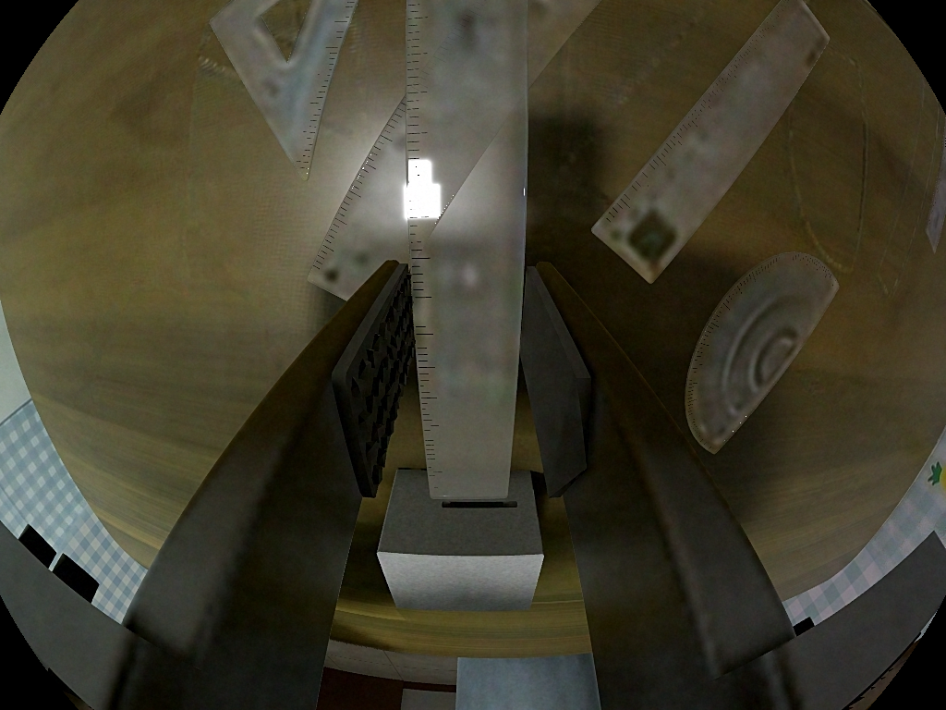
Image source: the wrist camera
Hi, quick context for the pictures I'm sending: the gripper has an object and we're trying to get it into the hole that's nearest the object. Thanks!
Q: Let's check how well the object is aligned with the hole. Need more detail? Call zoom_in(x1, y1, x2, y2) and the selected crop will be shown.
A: zoom_in(260, 230, 720, 690)
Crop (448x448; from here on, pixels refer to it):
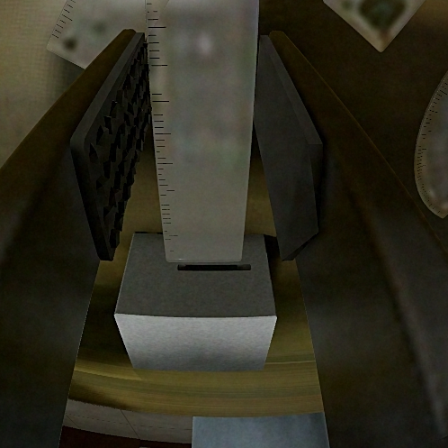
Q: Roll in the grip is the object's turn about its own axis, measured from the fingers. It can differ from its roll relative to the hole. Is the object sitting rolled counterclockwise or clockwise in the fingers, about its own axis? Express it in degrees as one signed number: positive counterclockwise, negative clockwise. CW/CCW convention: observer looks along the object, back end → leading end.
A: -1
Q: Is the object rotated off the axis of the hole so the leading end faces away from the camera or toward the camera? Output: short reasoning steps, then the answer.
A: If it were straight, the object would be seen about 42° from end-on
It's seen about 40° from end-on
Its back end leans 42 - 40 = 2° toward the camera, so its leading end points away from the camera
Answer: Away
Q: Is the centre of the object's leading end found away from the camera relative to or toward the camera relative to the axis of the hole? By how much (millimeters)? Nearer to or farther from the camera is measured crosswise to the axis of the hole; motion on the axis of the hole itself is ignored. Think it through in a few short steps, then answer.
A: Leading end at (203, 261), hole at (214, 267)
Gap along the axis ≈ 9.8 mm
Pushed straight in, it lands at (203, 278)
Its miss has a component of 10.5 px toward the camera
Scale that way ≈ 1.89 px/mm
Offset = 10.5 / 1.89 = 5.6 mm
Answer: Toward, 5.6 mm
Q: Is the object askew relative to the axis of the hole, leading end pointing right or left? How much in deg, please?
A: 0°
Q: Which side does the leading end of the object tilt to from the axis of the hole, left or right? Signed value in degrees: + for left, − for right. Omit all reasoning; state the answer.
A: 0
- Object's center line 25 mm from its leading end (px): (202, 212)
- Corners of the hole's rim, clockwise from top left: (177, 264), (250, 264), (251, 270), (177, 270)
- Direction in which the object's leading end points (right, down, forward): [0.00, 0.89, 0.46]
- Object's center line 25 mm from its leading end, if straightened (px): (202, 211)
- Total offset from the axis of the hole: 7.0 mm
